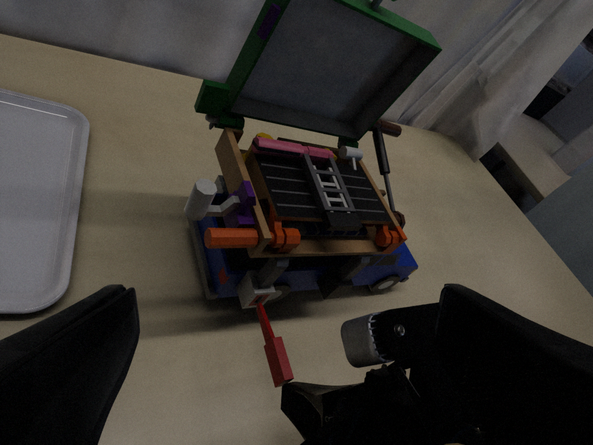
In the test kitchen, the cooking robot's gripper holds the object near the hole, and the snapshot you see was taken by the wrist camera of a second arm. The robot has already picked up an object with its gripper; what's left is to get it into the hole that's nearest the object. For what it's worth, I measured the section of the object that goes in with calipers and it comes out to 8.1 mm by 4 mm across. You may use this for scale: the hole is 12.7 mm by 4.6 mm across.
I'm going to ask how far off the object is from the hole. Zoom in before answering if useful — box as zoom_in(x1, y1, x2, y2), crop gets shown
zoom_in(210, 280, 310, 380)
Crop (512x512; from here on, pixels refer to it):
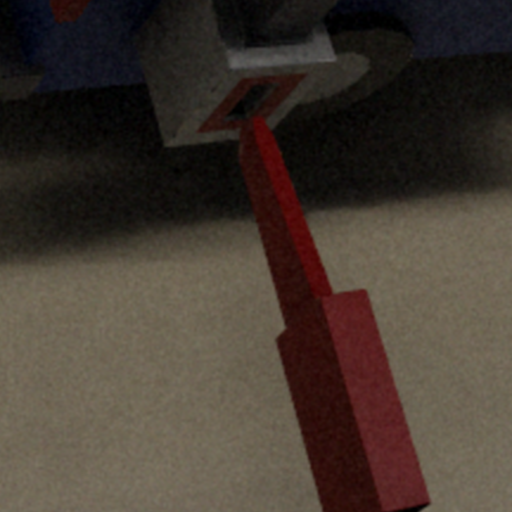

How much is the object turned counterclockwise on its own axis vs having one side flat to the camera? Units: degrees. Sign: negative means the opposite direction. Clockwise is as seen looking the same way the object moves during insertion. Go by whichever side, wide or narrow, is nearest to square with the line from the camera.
-30

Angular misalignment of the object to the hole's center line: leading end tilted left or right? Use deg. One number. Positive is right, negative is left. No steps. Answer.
0

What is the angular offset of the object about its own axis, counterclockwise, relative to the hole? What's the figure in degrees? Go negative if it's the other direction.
2

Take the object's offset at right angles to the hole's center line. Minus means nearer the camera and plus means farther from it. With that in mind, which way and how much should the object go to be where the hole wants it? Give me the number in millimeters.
+8.8 mm

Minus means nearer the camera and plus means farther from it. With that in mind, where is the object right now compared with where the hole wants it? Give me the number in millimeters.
-8.8 mm
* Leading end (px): [250, 123]
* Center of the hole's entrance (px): [251, 102]
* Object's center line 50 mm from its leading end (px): [329, 401]
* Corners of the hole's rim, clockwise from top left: [255, 85], [279, 84], [248, 118], [224, 121]
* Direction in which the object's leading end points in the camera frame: [-0.31, -0.80, 0.51]
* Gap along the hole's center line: 7.3 mm
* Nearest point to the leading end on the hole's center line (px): [262, 139]
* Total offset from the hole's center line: 8.9 mm
